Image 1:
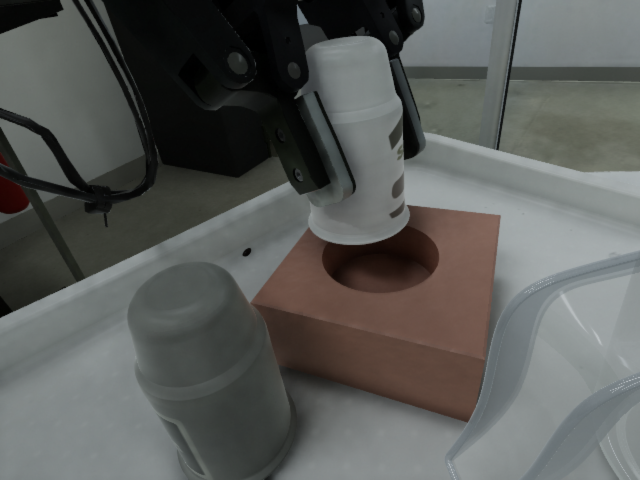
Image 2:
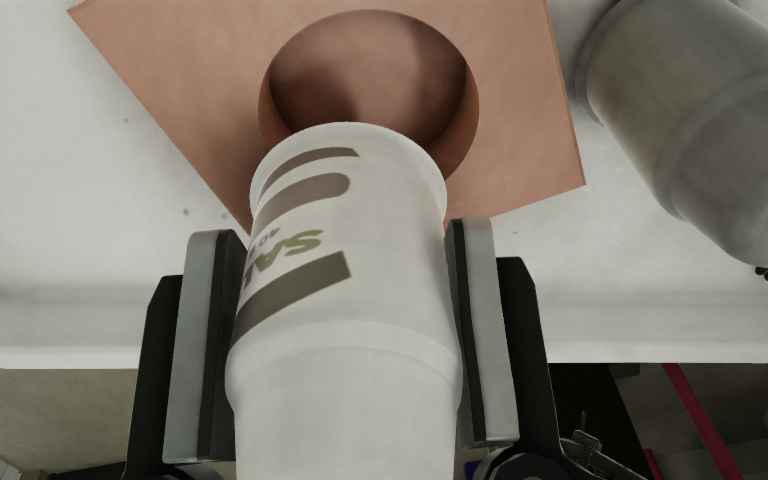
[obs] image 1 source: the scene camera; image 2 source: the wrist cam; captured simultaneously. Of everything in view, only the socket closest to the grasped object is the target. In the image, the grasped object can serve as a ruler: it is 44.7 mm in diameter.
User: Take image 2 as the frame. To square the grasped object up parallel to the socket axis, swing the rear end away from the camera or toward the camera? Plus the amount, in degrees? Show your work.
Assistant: Leading end at (349, 202)
50 mm back along its center line: (347, 395)
If it were straight, that would be at (346, 390)
The difference has a component of 5.0 px away from the camera
At about 3.41 px/mm, that's 5.0 / 3.41 = 1.5 mm
Its rear end leans asin(1.5 / 50) = 2° that way, so its leading end points toward the camera
Final answer: Toward, 2°
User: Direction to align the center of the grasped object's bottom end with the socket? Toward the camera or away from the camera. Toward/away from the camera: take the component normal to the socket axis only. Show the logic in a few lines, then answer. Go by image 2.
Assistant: Image 2: leading end at (349, 202), socket at (369, 122)
Image 1: leading end at (358, 219), socket at (379, 253)
Let g be the gap along the axis, d the offset away from image 2's camera, and s the offset to the right in image 2
s ≈ -4.7 mm
In image 2 it looks 17.9 mm out along the axis: 0.49 g + 0.87 d + 0.03 s = 17.9
In image 1 it looks 15.4 mm out along the axis: 0.8 g + 0.41 d - 0.45 s = 15.4
Solving: g = 8.4 mm, d = 16.0 mm
Final answer: Toward
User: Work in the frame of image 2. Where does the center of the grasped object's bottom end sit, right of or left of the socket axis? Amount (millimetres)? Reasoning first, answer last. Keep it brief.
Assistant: Leading end at (349, 202), socket at (369, 122)
Gap along the axis ≈ 8.5 mm
Pushed straight in, it lands at (349, 180)
Its miss has a component of 20.3 px left
Scale that way ≈ 4.28 px/mm
Offset = 20.3 / 4.28 = 4.7 mm
Final answer: Left, 4.7 mm
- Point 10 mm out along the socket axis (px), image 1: (378, 234)
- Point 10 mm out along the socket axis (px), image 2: (370, 146)
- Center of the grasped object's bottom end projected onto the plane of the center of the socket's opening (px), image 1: (359, 235)
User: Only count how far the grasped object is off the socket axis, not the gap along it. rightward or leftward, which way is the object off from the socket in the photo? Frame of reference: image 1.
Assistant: leftward
